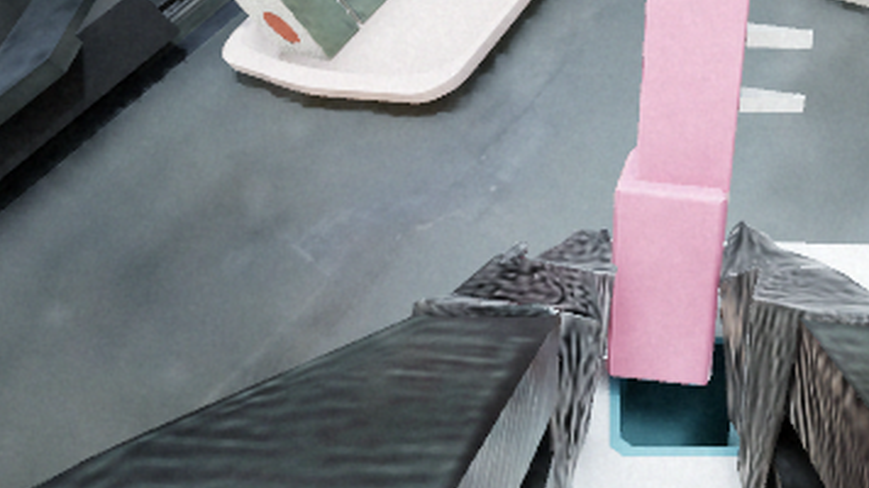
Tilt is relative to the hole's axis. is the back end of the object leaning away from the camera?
yes

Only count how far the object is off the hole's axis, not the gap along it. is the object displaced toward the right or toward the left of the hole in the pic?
toward the left

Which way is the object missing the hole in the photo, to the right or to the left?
It's missing it to the left.

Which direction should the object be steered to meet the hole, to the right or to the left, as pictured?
It should be steered to the right.

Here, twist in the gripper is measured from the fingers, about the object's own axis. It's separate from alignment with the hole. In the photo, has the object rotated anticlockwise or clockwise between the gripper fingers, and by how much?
It has rotated 5° clockwise between the fingers.

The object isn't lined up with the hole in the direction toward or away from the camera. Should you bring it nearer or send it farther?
Nearer

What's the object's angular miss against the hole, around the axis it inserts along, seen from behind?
9 degrees clockwise

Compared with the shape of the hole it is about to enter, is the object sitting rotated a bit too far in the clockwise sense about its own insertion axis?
Yes
